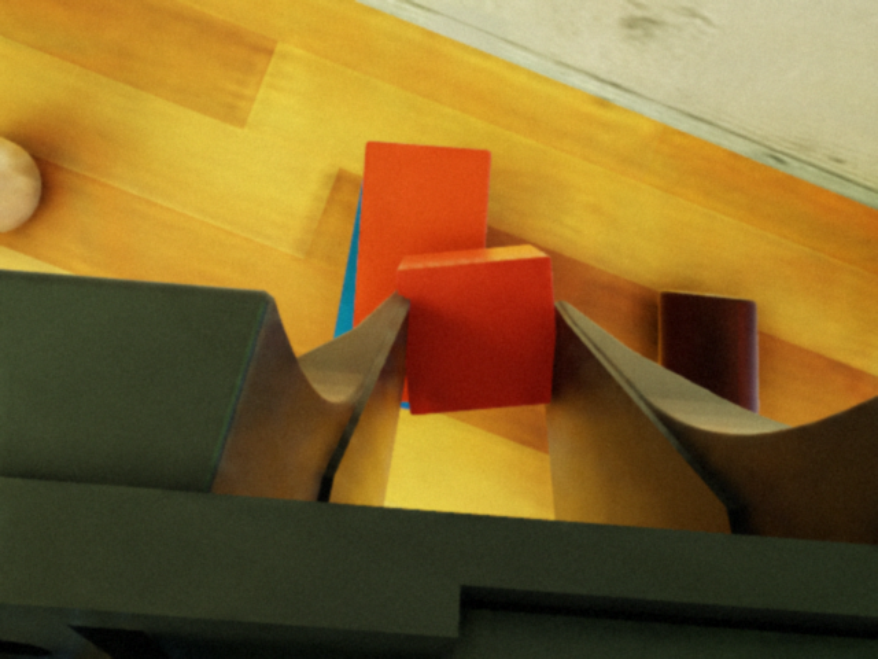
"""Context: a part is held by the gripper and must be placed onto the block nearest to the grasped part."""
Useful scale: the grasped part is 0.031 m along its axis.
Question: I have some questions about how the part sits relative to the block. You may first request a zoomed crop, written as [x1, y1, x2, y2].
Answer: [170, 90, 700, 620]
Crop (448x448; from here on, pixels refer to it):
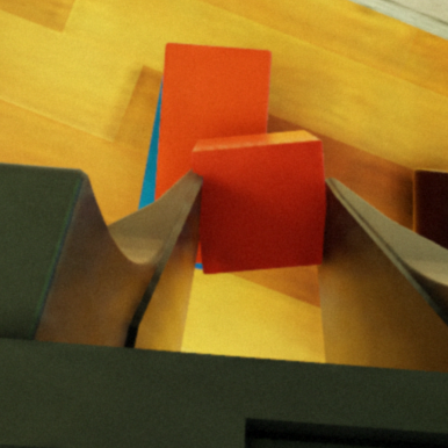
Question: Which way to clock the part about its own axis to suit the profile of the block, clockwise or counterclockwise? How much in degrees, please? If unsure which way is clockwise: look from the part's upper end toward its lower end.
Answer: 9° clockwise
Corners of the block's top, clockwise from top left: [164, 40], [273, 48], [258, 267], [149, 260]
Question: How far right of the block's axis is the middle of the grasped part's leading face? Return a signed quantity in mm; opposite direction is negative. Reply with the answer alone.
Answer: 12
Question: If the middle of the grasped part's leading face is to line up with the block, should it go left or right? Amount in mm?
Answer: 12 mm left
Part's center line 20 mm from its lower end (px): [259, 199]
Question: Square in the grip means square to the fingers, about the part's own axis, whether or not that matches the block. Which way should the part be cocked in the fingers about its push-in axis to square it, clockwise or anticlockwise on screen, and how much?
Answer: clockwise, 10°
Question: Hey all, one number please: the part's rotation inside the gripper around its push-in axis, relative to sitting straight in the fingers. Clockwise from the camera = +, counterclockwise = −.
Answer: -10°
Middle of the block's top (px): [211, 154]
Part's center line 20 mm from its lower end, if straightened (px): [261, 183]
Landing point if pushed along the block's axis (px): [254, 187]
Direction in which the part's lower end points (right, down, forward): [0.00, -0.17, 0.99]
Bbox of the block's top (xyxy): [149, 40, 273, 267]
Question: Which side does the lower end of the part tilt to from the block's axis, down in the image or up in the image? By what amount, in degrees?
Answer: 10° up
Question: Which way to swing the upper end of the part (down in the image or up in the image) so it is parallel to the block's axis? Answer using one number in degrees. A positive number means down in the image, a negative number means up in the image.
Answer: -10
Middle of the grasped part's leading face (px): [255, 186]
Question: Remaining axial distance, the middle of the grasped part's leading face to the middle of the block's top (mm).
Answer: Hard to tell from nearly end-on: roughly 0 to 12 mm. A side view would settle it.
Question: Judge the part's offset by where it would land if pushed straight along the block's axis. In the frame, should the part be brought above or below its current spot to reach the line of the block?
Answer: Above
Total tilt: 10°
